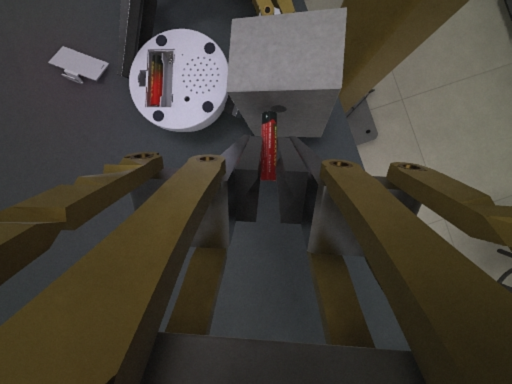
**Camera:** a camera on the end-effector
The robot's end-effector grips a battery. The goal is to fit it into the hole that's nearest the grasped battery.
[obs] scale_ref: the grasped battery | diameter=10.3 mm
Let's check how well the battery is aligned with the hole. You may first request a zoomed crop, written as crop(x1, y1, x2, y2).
crop(210, 60, 320, 170)
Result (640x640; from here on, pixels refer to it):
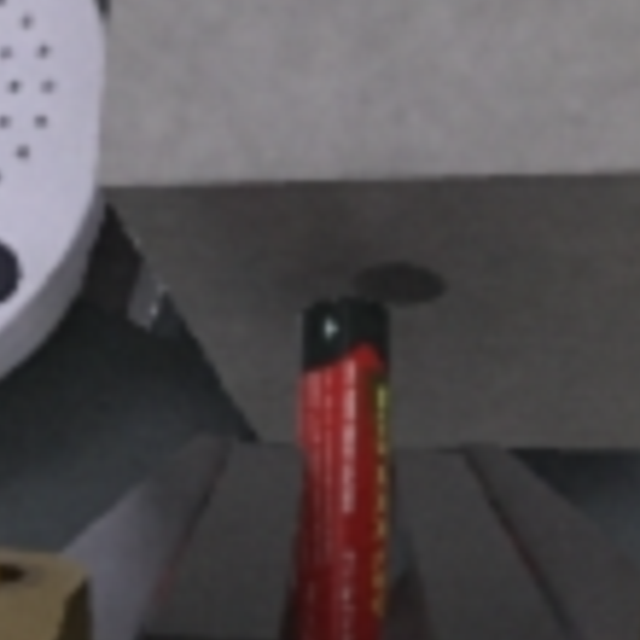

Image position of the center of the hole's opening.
[398, 285]

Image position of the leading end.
[345, 303]

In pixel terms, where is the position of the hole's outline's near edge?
[401, 263]

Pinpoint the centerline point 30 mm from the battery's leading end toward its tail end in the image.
[341, 574]

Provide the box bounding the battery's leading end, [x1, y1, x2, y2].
[299, 285, 391, 320]

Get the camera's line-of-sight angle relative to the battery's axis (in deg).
70 degrees

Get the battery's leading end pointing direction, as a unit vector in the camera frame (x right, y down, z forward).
[0.01, -1.00, -0.02]

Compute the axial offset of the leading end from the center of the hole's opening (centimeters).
0.6 cm

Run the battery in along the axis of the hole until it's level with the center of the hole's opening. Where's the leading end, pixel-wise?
[349, 252]

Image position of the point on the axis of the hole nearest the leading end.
[394, 334]

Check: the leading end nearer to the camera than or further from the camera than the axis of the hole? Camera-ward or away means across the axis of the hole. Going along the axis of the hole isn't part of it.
Nearer

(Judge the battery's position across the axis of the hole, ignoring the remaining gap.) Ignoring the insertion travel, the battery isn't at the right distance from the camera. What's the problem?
It's too close to the camera.

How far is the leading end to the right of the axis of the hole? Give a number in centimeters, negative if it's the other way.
-0.6

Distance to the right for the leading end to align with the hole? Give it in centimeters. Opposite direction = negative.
+0.6

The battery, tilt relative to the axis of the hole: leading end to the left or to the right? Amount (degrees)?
Left, 3 degrees

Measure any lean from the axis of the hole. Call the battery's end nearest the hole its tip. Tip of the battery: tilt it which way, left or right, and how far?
3° to the right

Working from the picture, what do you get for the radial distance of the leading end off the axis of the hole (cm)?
1.0 cm

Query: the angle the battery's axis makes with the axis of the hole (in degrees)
4 degrees
